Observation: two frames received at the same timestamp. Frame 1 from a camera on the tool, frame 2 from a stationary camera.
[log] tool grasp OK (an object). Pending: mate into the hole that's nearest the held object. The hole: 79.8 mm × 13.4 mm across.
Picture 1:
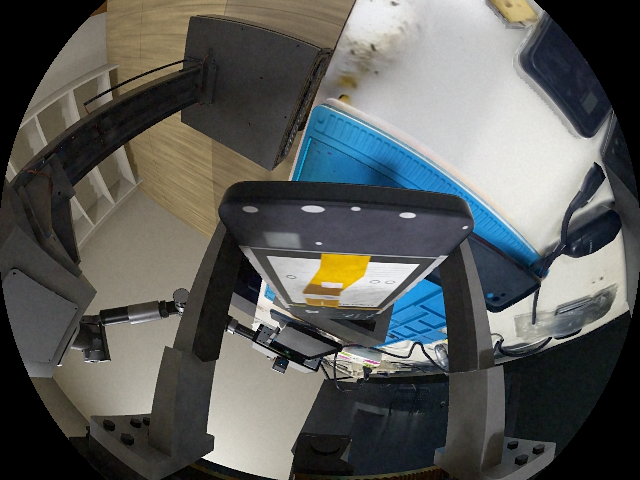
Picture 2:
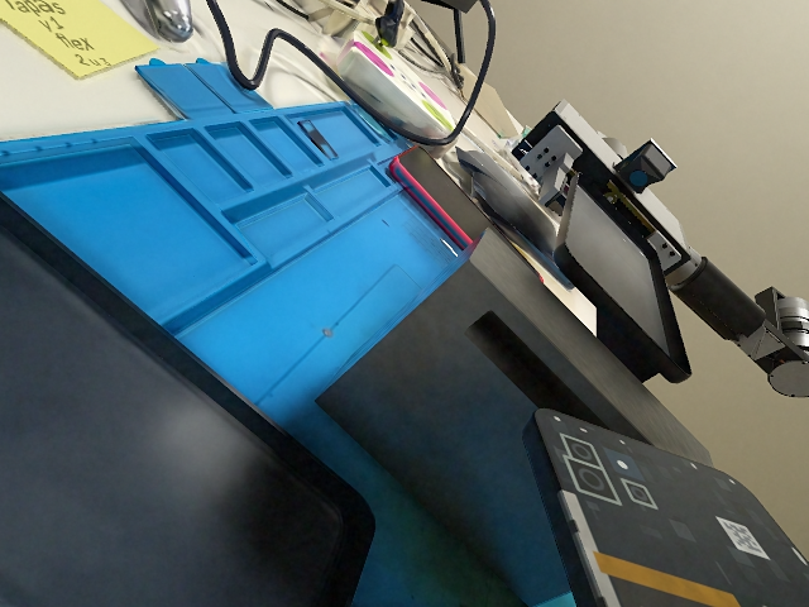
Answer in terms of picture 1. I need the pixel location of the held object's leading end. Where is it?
[332, 314]
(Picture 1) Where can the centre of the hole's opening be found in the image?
[342, 312]
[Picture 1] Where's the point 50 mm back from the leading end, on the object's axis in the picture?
[334, 302]
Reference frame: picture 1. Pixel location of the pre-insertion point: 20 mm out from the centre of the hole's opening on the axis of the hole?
[350, 306]
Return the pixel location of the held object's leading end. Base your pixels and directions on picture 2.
[631, 449]
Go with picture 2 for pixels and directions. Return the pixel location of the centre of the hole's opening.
[558, 403]
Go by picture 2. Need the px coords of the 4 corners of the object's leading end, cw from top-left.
[539, 403], [729, 472], [714, 490], [526, 423]
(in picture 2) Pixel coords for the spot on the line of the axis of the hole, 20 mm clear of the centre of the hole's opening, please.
[555, 439]
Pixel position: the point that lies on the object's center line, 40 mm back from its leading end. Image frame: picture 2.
[702, 570]
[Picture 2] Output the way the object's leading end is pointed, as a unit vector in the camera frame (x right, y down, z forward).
[-0.01, -0.43, 0.90]
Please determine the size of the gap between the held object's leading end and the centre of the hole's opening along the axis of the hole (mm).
20.6 mm
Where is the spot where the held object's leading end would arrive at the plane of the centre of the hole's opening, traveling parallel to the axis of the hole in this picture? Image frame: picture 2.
[626, 409]
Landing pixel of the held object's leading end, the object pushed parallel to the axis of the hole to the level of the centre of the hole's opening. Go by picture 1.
[325, 319]
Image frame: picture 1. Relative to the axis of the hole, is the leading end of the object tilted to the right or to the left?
right
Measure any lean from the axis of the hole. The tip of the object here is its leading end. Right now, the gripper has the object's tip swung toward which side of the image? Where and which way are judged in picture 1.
Right
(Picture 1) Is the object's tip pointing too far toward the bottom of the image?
No
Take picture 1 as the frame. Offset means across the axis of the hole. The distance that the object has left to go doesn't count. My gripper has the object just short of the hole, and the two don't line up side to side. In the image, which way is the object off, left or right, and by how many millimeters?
Left, 19.3 mm
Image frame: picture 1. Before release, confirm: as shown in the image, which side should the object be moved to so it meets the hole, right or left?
Right
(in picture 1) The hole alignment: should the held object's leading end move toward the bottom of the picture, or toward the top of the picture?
up
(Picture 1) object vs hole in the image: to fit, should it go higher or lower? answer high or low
high
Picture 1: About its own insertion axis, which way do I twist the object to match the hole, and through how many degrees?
Clockwise, through 19 degrees.
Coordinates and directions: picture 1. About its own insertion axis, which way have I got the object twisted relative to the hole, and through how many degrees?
Counterclockwise, through 19 degrees.
